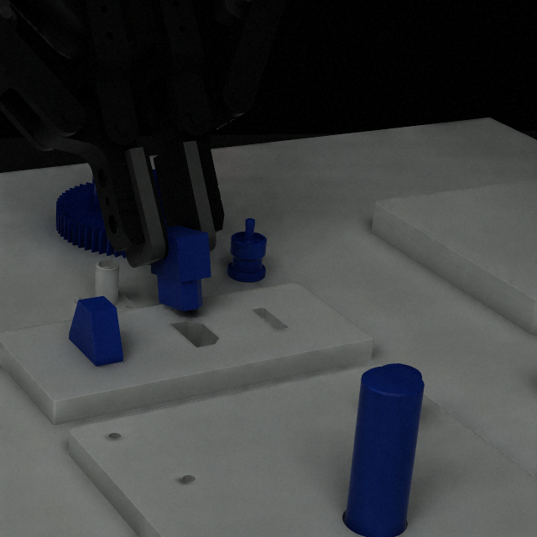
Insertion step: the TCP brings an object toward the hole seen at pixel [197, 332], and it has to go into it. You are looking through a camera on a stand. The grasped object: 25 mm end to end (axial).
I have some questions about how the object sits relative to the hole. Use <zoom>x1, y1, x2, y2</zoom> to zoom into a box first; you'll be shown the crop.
<zoom>60, 210, 240, 390</zoom>
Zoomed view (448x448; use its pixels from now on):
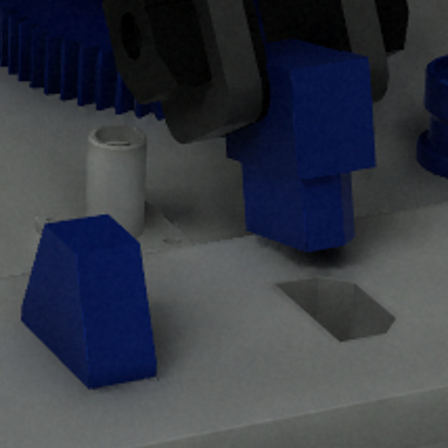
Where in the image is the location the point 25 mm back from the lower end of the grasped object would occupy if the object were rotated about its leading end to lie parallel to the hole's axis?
(315, 66)
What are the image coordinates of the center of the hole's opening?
(341, 305)
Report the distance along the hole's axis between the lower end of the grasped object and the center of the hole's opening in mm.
2.6 mm
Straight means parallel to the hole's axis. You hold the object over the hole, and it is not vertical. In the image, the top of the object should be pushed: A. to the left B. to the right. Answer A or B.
B
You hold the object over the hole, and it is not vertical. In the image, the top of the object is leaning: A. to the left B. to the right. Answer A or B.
A
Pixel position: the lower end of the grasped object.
(305, 235)
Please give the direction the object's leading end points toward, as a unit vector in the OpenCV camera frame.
[0.06, 0.98, 0.20]
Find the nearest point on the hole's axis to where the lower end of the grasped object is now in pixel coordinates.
(342, 288)
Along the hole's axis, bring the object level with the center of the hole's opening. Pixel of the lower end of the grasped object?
(304, 252)
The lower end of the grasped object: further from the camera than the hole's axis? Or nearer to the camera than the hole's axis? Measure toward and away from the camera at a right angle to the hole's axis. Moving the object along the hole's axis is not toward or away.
Further
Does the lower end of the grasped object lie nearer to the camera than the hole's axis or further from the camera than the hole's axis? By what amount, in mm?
Further, 15.8 mm
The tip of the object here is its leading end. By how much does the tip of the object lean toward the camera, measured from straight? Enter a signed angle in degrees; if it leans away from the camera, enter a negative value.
12°
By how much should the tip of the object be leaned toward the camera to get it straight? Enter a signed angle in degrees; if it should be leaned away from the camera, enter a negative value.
-12°
